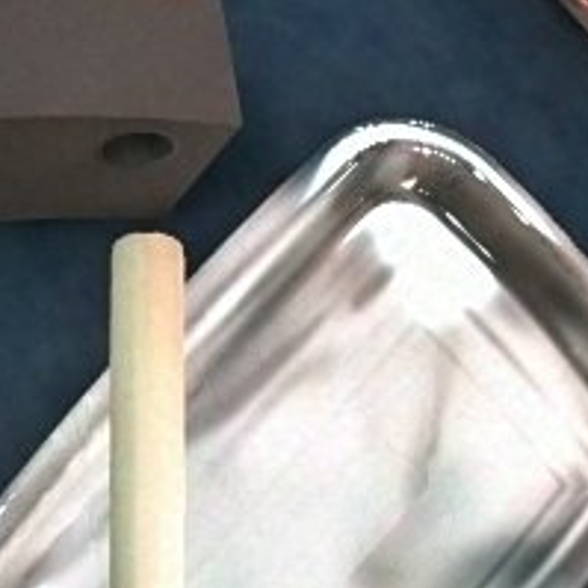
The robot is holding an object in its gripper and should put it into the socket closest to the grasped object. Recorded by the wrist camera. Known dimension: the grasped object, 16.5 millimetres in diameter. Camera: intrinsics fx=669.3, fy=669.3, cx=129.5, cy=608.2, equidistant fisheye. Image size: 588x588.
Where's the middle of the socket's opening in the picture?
x=137, y=149

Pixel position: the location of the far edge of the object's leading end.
x=148, y=251

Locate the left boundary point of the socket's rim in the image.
x=100, y=152

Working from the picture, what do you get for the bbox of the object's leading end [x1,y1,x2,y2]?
[115, 227, 179, 250]

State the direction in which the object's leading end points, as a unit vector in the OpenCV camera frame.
[0.01, -0.99, -0.16]

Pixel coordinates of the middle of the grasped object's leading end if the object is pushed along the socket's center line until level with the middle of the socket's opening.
x=138, y=152

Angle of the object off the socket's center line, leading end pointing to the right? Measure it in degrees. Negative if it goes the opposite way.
+5.0

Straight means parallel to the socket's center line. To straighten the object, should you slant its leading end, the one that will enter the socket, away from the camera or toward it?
toward
